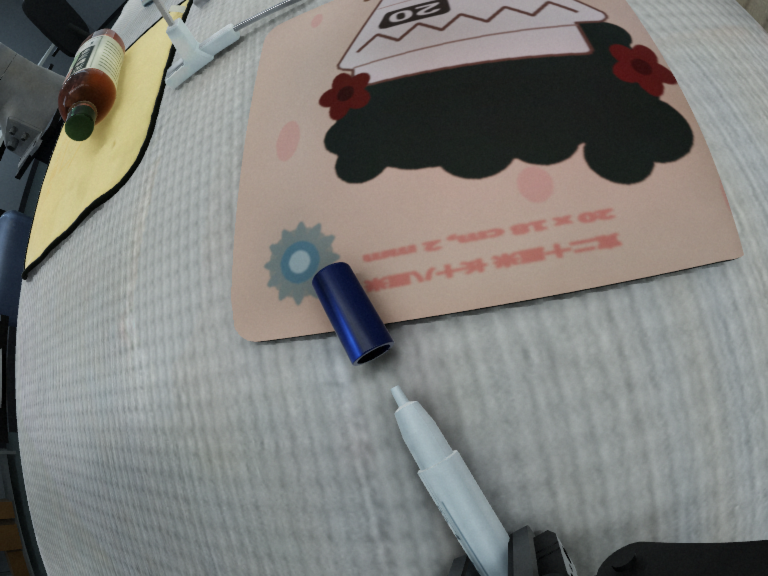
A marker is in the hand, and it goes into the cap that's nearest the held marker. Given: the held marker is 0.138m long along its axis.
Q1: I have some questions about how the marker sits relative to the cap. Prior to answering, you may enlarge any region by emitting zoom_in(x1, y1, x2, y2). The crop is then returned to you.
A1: zoom_in(280, 310, 460, 490)
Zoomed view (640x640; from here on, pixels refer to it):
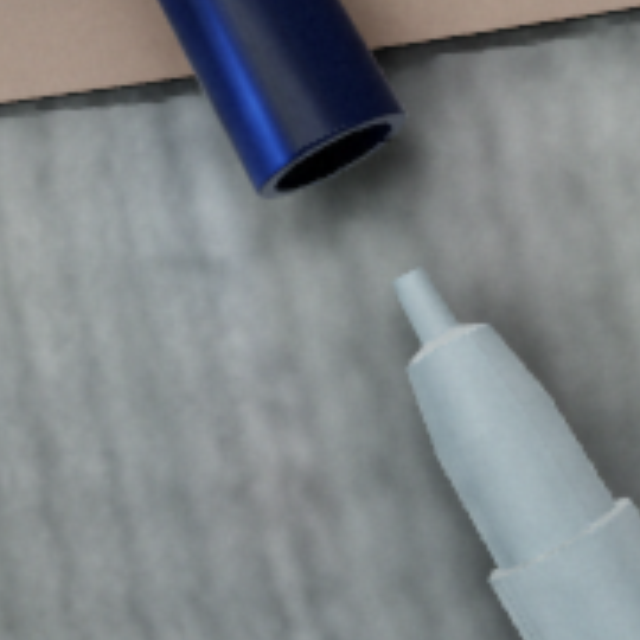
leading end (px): [406, 275]
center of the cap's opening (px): [334, 157]
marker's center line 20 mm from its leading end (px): [521, 475]
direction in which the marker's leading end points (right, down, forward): [-0.48, -0.80, 0.36]
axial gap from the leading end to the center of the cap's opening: 12 mm
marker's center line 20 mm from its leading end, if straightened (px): [522, 474]
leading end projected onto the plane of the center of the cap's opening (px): [341, 159]

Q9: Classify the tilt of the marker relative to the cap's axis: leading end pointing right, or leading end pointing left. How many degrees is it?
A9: 0°

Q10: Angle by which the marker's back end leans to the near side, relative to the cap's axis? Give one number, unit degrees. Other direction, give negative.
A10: 0

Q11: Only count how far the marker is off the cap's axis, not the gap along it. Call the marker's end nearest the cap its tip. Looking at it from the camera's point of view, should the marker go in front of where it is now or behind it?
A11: front
